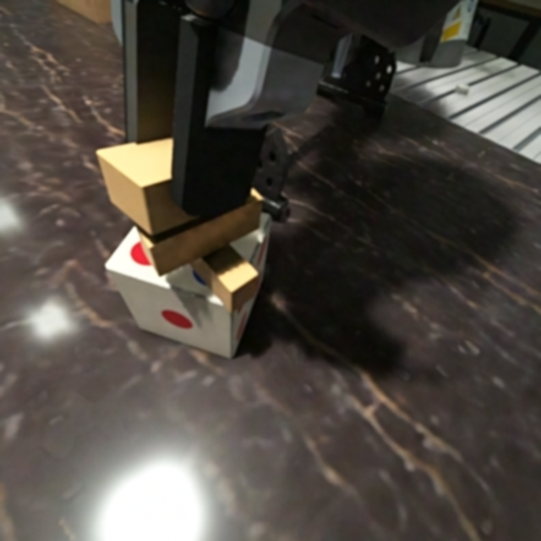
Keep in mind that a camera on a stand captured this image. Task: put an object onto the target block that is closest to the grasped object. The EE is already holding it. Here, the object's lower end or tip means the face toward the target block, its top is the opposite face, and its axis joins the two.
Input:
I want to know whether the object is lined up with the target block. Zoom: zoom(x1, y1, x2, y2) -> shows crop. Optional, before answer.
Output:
zoom(10, 90, 330, 410)
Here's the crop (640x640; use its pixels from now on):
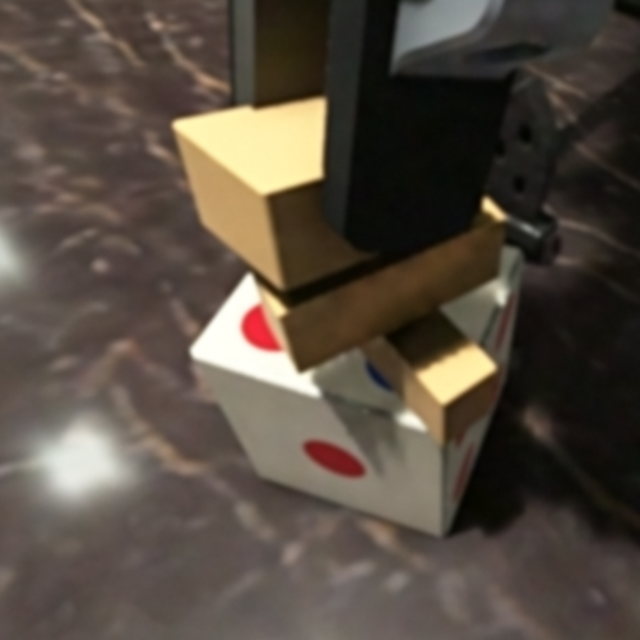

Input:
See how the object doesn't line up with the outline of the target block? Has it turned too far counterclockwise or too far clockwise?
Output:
counterclockwise

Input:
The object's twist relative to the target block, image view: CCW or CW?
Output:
CCW

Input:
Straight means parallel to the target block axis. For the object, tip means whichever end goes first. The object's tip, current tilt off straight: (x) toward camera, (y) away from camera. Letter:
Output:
x

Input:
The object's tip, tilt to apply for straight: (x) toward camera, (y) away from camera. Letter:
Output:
y

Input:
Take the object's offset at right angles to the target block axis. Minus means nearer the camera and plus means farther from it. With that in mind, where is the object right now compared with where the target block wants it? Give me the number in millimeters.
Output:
-2.0 mm

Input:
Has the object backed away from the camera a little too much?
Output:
No

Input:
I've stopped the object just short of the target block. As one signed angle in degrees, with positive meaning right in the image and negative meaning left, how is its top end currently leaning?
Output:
4°

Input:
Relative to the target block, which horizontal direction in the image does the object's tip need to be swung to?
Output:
Right

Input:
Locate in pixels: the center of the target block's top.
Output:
[385, 237]

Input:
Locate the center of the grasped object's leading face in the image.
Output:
[354, 218]

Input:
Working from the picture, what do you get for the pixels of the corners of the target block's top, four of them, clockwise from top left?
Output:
[239, 261], [466, 177], [511, 216], [279, 316]

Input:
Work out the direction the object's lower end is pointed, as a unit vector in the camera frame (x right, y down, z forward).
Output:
[-0.17, 0.65, 0.74]

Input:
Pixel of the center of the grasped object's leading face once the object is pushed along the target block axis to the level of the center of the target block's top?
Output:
[358, 247]

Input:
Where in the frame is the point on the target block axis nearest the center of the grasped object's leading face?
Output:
[382, 208]
